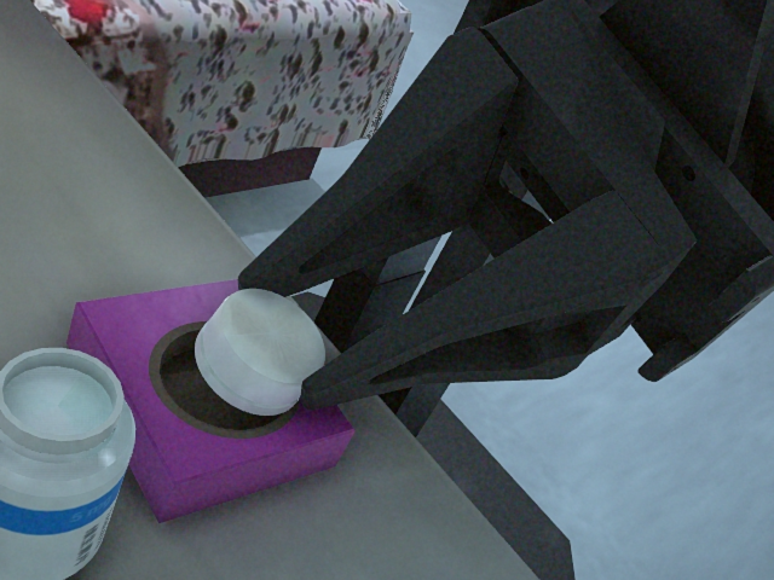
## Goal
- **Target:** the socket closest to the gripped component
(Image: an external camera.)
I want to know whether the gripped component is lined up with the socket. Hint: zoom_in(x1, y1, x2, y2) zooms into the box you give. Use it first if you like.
zoom_in(80, 230, 370, 520)
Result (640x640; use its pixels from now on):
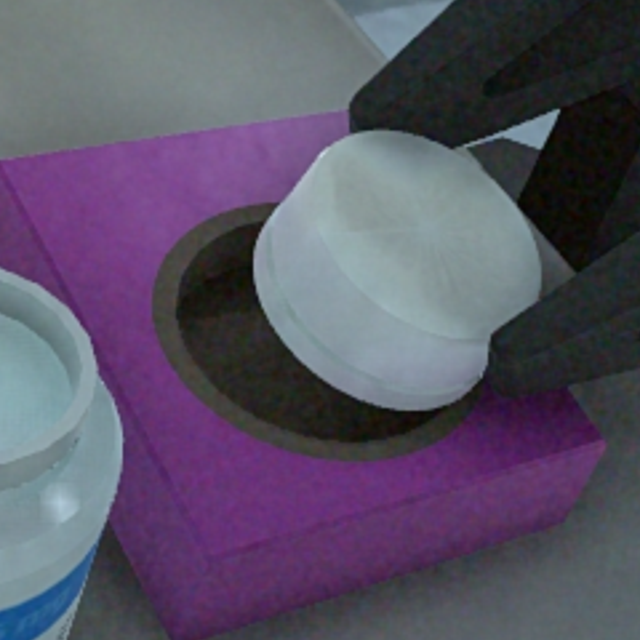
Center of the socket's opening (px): (324, 324)
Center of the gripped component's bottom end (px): (375, 298)
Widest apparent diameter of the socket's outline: 298 px
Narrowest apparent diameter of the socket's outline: 211 px
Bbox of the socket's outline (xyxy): [176, 218, 465, 441]
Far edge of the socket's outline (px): (363, 233)
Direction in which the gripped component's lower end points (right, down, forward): [-0.55, 0.62, 0.56]
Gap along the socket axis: 2.9 mm
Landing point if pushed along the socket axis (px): (367, 317)
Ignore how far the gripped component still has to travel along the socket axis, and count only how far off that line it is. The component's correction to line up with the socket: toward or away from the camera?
Toward
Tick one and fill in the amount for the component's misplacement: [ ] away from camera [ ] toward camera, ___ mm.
Away from camera, 3.4 mm
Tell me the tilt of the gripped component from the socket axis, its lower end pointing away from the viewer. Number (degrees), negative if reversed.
0.3
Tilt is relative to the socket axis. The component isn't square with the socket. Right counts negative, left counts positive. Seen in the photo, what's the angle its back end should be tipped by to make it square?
11.9°
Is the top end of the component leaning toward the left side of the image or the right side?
Right side
